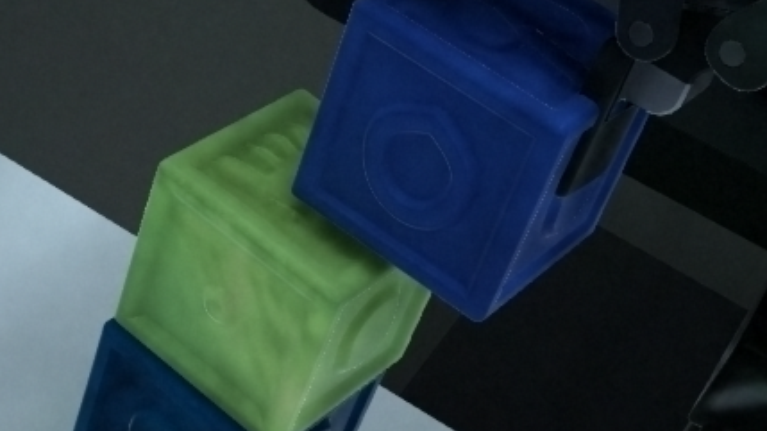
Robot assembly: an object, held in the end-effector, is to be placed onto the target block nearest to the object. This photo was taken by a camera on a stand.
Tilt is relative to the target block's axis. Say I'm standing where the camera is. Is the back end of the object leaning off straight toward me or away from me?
Away

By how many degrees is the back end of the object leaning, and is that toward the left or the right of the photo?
2°, toward the left.

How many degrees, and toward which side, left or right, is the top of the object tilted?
2 degrees, left

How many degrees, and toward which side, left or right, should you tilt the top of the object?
2 degrees, right

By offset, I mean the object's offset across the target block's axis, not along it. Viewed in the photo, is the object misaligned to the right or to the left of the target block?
Right

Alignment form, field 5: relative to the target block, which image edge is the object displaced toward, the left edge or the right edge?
Right edge

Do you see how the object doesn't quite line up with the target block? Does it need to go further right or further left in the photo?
It needs to go further left.
